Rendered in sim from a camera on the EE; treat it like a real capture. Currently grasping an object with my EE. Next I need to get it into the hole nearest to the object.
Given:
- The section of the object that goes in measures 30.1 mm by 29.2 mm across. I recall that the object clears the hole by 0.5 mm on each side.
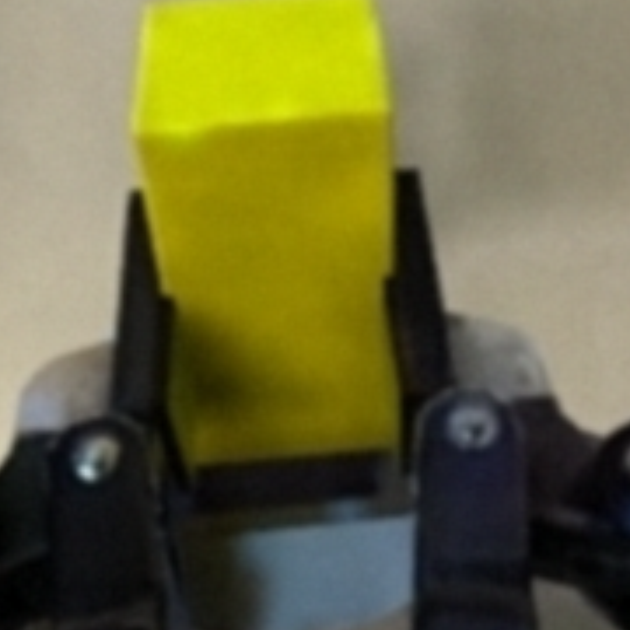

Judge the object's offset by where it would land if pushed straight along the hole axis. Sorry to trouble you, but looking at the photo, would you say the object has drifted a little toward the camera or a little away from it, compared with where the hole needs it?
away
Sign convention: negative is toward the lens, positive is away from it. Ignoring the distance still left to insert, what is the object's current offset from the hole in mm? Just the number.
7.3
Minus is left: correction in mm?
-3.2 mm
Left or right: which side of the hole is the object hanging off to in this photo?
right
